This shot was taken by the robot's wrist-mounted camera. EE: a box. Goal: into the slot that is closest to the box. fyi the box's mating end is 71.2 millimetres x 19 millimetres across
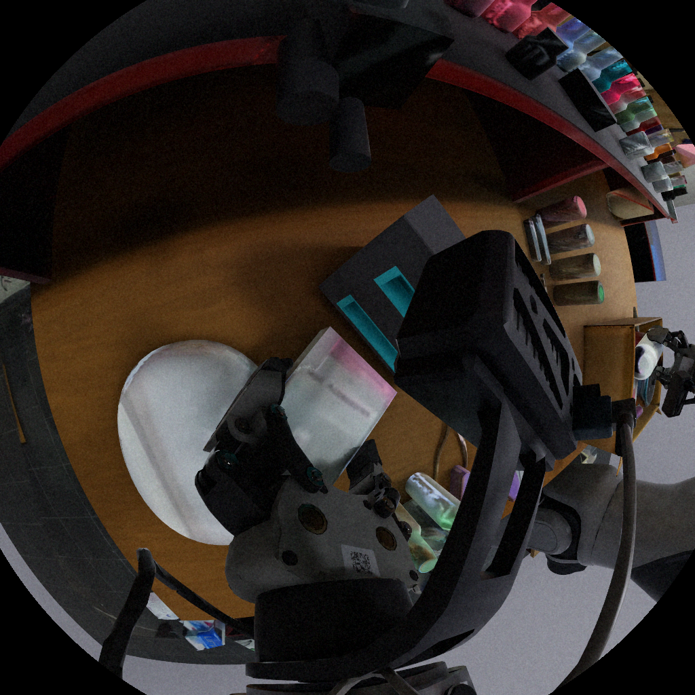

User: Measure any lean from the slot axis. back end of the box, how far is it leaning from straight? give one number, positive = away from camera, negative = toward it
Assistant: +6°

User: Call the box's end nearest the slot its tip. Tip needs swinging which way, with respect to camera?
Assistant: Away from the camera.

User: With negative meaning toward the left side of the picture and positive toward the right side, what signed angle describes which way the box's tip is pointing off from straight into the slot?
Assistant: -3°
